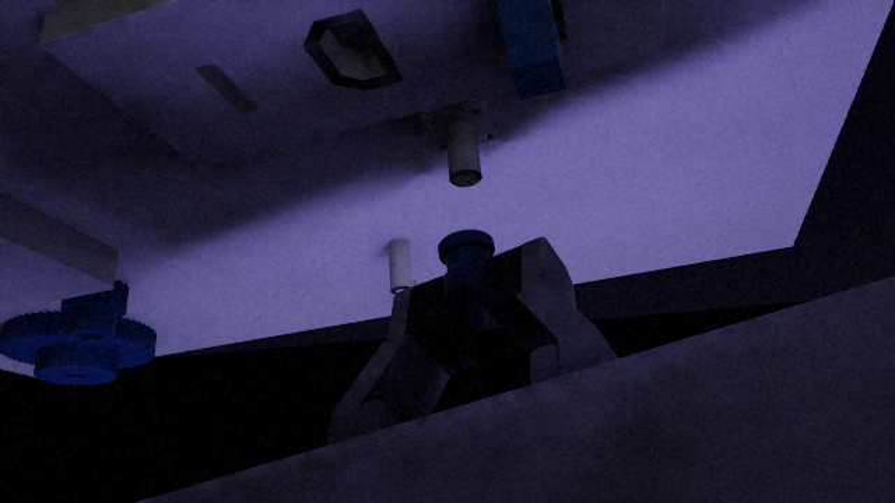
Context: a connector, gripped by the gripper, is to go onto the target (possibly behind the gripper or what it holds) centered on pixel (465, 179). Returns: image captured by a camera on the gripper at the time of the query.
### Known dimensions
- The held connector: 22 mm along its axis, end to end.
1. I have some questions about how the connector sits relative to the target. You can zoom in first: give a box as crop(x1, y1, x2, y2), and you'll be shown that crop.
crop(280, 120, 560, 400)
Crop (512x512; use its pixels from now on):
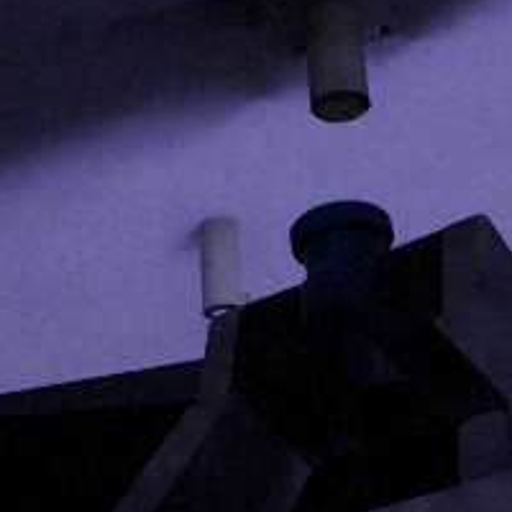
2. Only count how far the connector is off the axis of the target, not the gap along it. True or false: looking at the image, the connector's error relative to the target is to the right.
False
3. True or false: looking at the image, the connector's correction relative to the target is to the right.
True
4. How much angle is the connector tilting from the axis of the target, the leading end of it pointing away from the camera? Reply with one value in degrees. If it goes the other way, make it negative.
7
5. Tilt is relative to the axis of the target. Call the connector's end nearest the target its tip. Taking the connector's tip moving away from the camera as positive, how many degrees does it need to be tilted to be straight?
-7°
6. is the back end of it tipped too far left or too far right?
right
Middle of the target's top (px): x=340, y=108
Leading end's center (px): x=340, y=226
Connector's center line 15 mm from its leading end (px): x=354, y=326
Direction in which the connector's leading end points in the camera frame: [-0.11, -0.86, 0.50]
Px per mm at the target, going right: 7.2
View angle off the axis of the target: 61 degrees
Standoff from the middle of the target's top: 17.8 mm
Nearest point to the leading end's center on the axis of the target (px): x=352, y=225
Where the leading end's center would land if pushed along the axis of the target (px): x=329, y=109
